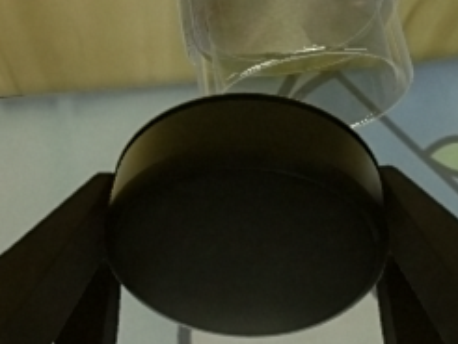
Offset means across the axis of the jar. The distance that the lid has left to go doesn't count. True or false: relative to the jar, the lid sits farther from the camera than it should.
False
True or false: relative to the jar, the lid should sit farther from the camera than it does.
True
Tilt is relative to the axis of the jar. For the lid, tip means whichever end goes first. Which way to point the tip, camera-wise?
Toward the camera.
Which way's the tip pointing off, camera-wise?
Away from the camera.
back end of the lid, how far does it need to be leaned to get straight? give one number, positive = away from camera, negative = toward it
+29°
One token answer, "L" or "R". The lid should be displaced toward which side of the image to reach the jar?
R
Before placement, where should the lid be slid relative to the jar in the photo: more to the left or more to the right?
It should be slid more to the right.
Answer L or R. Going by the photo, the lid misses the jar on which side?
L
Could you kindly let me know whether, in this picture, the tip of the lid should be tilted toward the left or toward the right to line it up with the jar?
The tip should be tilted toward the left.
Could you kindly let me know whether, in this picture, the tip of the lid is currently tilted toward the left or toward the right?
The tip is tilted toward the right.
